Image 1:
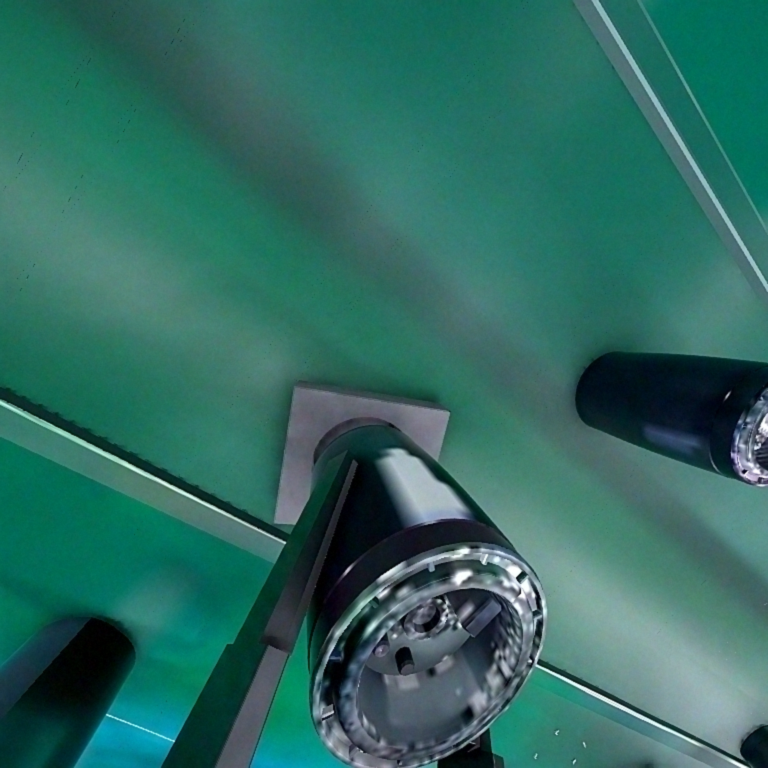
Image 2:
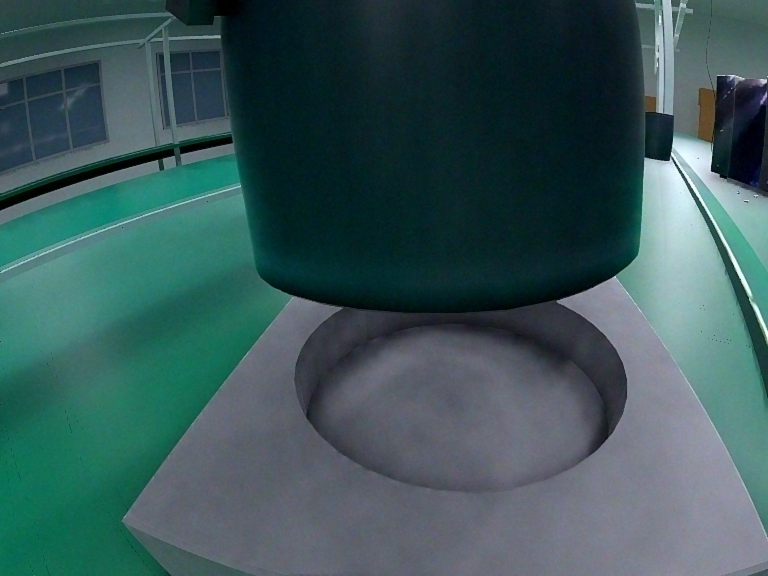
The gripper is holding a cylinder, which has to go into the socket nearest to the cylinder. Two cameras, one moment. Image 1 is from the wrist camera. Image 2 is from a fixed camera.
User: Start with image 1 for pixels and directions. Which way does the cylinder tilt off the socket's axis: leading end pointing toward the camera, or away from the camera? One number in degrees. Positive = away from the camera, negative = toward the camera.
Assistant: 1
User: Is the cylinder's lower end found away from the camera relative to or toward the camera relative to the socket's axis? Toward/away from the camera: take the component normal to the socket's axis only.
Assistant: toward
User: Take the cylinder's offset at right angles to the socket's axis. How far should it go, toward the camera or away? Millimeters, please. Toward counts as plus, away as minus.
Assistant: -3.4 mm
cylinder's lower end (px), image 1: [370, 480]
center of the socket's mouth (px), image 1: [363, 465]
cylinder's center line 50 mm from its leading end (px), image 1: [395, 543]
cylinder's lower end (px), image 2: [446, 238]
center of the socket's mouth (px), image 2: [463, 352]
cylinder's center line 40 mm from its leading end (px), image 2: [429, 23]
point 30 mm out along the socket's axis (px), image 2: [469, 211]
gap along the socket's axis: 24.3 mm
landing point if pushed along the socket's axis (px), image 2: [444, 348]
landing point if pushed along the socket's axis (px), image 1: [366, 460]
